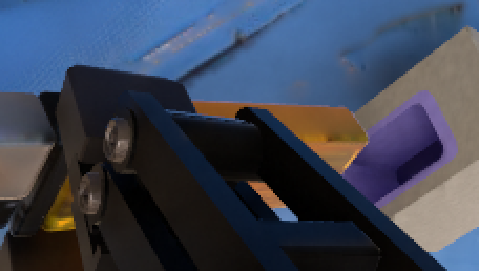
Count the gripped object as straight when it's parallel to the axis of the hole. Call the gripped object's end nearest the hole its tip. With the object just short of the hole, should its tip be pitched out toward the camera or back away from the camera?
Back away from the camera

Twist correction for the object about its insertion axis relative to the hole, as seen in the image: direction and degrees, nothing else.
clockwise 9°

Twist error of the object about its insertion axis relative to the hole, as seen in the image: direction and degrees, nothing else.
counterclockwise 9°

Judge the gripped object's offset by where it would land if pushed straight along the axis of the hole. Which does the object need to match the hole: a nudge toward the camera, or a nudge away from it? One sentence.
It needs a nudge toward the camera.

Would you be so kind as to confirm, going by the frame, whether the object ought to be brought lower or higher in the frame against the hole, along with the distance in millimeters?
Higher, 2.4 mm

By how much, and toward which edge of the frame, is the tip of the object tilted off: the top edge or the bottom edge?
9° toward the top edge

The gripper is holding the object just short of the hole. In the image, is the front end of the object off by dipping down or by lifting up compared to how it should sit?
up

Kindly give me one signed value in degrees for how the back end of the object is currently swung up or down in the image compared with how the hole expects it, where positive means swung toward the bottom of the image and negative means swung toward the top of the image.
+9°

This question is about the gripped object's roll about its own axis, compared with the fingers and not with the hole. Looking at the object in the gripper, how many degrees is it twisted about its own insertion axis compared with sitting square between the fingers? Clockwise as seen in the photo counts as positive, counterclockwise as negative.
7°
